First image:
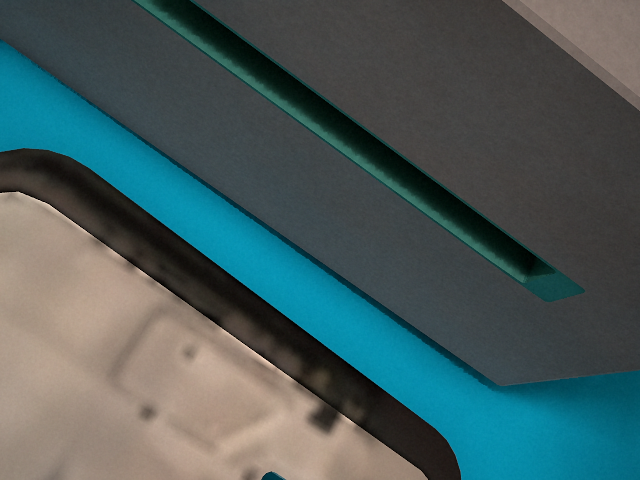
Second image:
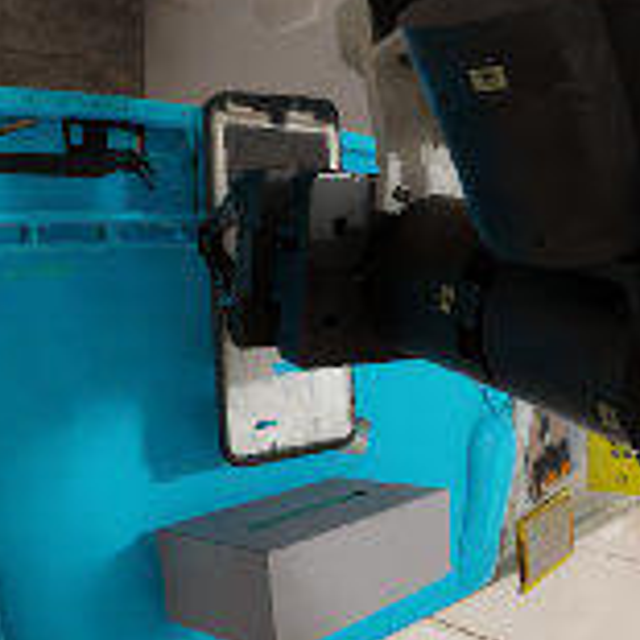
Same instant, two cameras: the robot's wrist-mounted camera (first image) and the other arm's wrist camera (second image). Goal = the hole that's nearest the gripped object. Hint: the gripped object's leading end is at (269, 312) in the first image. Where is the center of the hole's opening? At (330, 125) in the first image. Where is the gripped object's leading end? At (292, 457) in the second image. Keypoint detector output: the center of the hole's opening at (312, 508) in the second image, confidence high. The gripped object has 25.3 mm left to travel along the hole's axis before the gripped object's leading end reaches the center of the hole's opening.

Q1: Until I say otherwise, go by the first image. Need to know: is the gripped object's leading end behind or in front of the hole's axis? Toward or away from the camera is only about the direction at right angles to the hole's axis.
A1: Behind

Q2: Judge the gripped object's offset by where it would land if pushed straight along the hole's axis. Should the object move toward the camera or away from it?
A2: toward

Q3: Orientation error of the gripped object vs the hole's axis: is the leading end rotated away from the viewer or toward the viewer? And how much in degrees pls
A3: Away, 1°

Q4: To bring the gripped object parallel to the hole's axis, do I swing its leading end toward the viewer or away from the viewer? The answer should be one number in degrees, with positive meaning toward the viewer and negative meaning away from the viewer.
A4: 1

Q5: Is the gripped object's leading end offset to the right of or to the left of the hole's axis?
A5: Right

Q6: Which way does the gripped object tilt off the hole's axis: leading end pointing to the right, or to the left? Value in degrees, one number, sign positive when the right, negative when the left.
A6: 0

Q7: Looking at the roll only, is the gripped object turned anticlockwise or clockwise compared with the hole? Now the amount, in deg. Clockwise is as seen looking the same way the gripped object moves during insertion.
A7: Clockwise, 10°

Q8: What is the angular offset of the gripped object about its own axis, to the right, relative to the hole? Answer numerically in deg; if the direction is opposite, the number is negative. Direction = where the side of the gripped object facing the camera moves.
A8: 10

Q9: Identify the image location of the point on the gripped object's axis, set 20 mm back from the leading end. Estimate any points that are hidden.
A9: (180, 459)

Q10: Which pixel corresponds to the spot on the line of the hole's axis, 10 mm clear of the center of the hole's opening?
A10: (294, 180)

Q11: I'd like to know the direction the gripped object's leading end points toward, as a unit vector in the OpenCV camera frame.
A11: [0.47, -0.78, 0.42]

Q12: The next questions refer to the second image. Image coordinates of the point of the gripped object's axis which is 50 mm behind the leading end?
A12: (284, 348)

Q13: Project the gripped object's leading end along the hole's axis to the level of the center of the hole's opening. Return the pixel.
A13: (296, 511)

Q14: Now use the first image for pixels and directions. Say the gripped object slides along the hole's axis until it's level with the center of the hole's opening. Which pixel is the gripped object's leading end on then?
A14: (360, 164)
